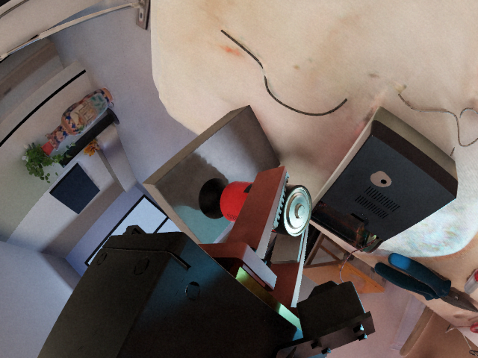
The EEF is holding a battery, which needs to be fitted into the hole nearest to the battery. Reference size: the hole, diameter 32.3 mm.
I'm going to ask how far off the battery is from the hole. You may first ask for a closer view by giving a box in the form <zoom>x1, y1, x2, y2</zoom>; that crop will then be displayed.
<zoom>180, 120, 340, 280</zoom>
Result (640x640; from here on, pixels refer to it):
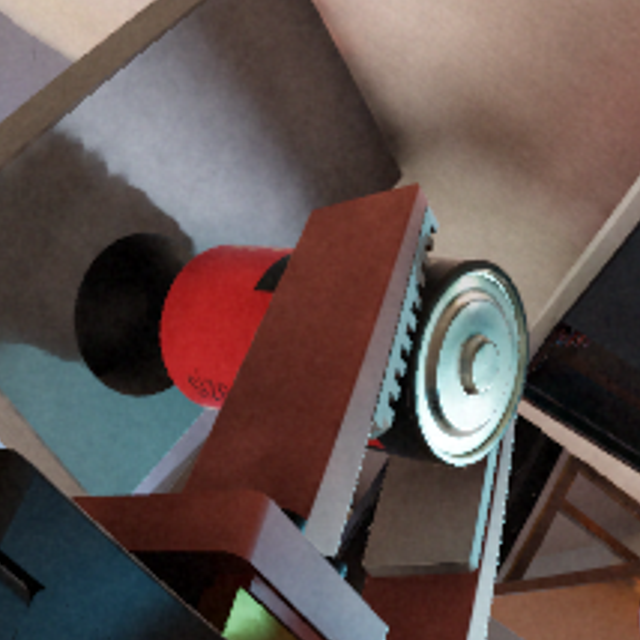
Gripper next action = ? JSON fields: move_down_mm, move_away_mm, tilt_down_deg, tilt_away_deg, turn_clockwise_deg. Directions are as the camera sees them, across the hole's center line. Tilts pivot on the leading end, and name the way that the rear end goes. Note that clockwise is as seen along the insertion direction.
{"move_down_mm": 0.0, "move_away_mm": -9.3, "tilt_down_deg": -1, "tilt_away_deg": -1, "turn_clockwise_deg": 0}
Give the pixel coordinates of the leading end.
[225, 326]
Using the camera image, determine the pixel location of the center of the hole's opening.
[145, 315]
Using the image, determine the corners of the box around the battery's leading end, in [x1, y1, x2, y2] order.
[158, 244, 284, 407]
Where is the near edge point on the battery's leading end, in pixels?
[159, 317]
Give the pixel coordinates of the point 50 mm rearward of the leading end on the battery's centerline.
[436, 359]
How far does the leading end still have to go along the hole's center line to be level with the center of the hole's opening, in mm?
13.4 mm
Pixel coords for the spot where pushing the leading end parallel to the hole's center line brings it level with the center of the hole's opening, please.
[183, 320]
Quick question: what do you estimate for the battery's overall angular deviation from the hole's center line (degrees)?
1°
